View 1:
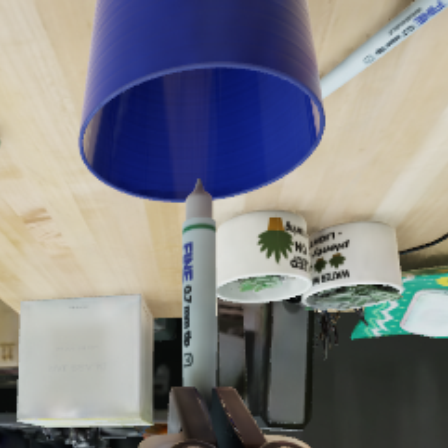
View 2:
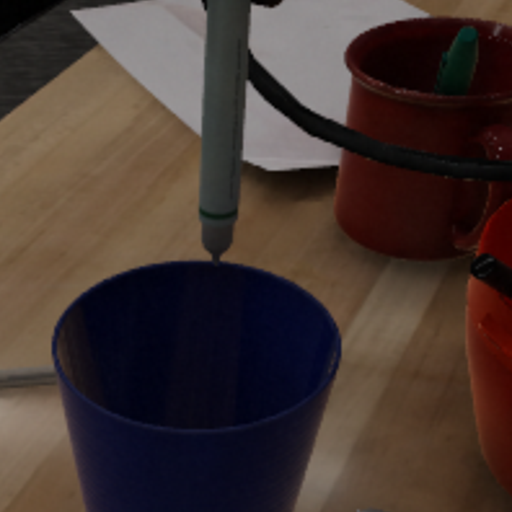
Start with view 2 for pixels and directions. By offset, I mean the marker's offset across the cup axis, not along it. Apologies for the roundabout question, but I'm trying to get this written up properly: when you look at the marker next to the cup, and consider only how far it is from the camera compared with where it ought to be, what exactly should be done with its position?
Move it closer to the camera

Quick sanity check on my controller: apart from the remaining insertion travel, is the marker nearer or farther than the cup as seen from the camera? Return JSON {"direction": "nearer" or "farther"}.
{"direction": "farther"}

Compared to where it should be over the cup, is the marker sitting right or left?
right

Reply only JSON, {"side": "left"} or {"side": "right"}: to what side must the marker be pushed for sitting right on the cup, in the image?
{"side": "left"}
